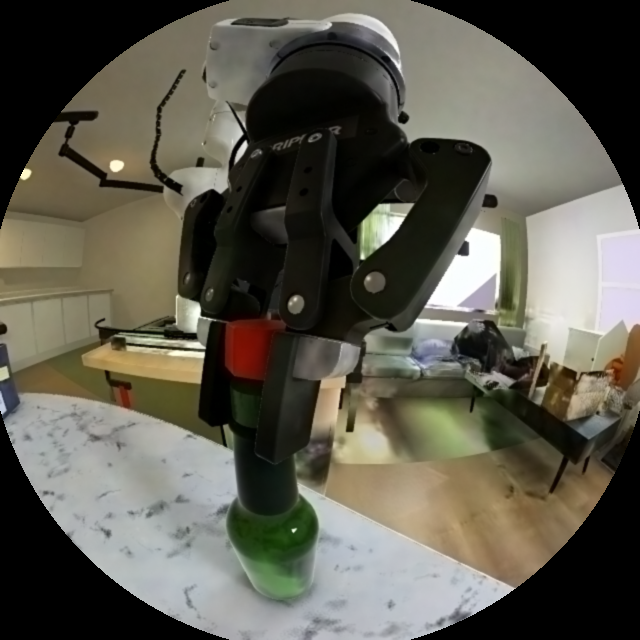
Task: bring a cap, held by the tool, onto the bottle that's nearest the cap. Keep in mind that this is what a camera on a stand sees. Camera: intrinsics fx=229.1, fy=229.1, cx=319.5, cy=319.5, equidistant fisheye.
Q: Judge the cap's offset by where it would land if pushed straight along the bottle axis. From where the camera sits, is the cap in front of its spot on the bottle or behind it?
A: behind
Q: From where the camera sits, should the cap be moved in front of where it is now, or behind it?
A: in front
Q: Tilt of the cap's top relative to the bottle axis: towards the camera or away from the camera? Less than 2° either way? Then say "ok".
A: ok
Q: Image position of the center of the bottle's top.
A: (259, 382)
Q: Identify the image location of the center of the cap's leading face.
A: (262, 366)
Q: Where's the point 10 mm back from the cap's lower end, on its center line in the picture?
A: (262, 337)
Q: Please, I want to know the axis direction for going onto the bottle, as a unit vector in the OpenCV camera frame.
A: [-0.06, 0.99, 0.13]
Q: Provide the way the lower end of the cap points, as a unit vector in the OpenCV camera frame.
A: [-0.06, 0.99, 0.12]
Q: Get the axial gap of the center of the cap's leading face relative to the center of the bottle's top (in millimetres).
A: 4.8 mm
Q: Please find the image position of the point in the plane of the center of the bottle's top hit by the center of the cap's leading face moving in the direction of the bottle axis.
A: (262, 379)
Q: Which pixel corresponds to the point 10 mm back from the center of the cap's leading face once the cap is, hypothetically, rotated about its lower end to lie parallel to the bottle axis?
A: (262, 337)
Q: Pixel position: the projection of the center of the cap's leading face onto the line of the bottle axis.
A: (259, 368)
